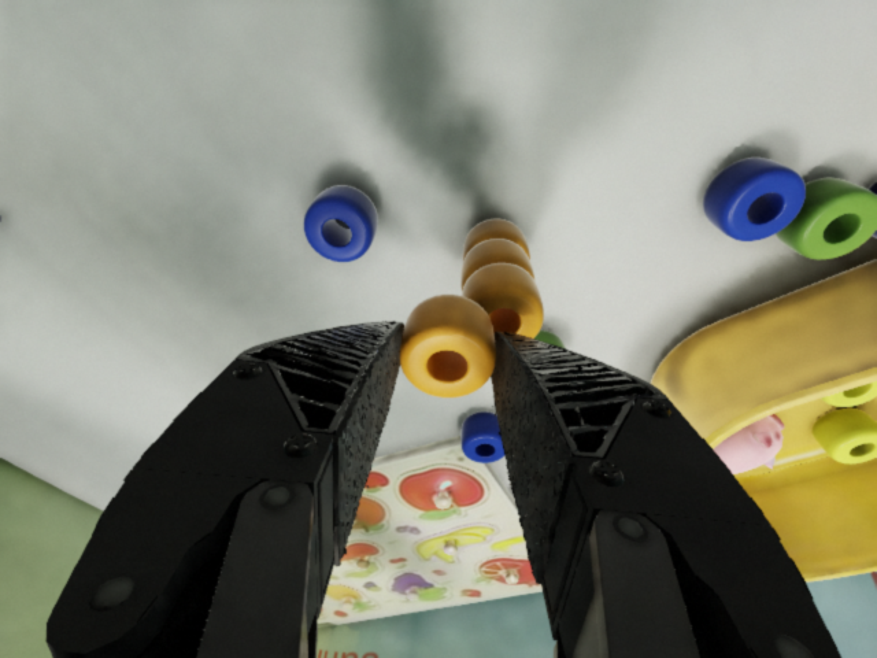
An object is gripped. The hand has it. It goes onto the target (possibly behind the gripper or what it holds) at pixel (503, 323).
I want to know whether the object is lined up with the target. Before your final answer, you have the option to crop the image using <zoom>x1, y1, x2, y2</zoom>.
<zoom>330, 180, 660, 510</zoom>
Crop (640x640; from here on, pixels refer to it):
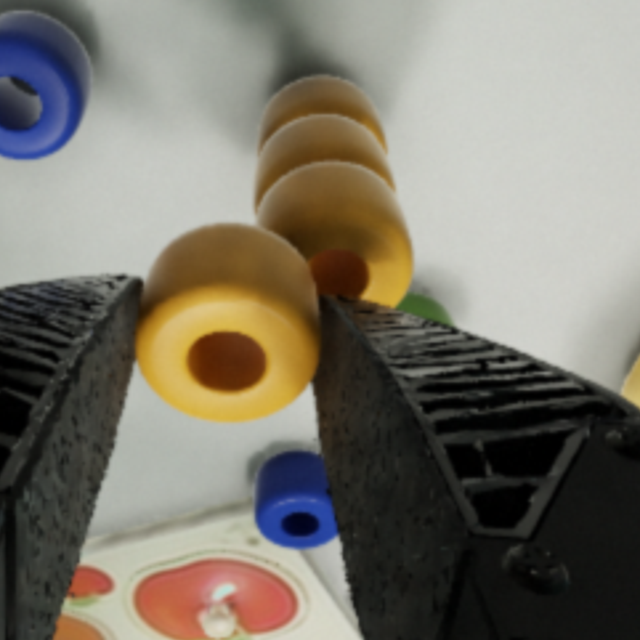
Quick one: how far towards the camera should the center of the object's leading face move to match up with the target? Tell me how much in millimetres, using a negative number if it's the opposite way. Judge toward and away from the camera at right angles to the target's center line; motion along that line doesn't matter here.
-3.8
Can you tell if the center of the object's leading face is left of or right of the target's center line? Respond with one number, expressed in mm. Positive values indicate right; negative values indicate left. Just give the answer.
-17.6
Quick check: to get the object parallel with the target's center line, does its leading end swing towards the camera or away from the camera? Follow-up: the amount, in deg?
towards, 0.6°
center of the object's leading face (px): [230, 286]
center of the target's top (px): [334, 279]
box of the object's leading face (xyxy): [150, 217, 310, 347]
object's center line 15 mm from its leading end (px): [227, 345]
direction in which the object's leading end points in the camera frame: [0.05, -0.59, 0.81]
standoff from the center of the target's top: 5.7 mm
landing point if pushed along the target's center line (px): [230, 266]
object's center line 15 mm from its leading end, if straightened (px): [227, 346]
